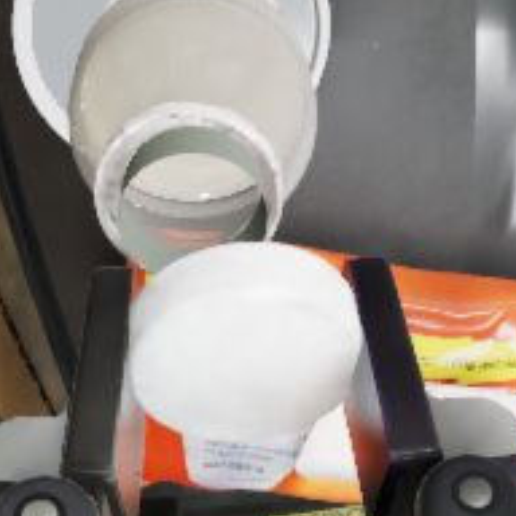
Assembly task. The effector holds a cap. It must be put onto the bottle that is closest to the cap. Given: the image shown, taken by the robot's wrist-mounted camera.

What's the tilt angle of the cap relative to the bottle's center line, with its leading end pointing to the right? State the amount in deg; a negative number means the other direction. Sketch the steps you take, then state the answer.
Leading end at (243, 330)
10 mm back along its center line: (250, 382)
If it were straight, that would be at (248, 376)
The difference has a component of 2.6 px to the right
At about 7.2 px/mm, that's 2.6 / 7.2 = 0.4 mm
Its tail end leans asin(0.4 / 10) = 2° that way, so its leading end points to the left
Answer: -2
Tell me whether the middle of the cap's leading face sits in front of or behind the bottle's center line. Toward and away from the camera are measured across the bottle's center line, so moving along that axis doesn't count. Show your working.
Leading end at (243, 330), bottle at (187, 202)
Gap along the axis ≈ 28.8 mm
Pushed straight on, it lands at (233, 230)
Its miss has a component of 30.7 px away from the viewer
Scale that way ≈ 4.7 px/mm
Offset = 30.7 / 4.7 = 6.5 mm
Answer: behind
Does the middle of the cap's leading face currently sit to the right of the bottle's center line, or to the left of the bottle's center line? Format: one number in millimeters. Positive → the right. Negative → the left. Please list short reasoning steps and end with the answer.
Leading end at (243, 330), bottle at (187, 202)
Gap along the axis ≈ 28.8 mm
Pushed straight on, it lands at (233, 230)
Its miss has a component of 44.4 px to the right
Scale that way ≈ 5.44 px/mm
Offset = 44.4 / 5.44 = 8.2 mm
Answer: 8.2
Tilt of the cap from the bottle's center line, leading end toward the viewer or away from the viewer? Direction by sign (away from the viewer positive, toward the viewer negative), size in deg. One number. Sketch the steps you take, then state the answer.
Leading end at (243, 330)
10 mm back along its center line: (250, 382)
If it were straight, that would be at (248, 376)
The difference has a component of 7.4 px away from the viewer
At about 5.09 px/mm, that's 7.4 / 5.09 = 1.5 mm
Its tail end leans asin(1.5 / 10) = 9° that way, so its leading end points toward the viewer
Answer: -9
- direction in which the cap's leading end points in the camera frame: [-0.06, -0.58, 0.81]
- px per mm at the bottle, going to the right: 5.5
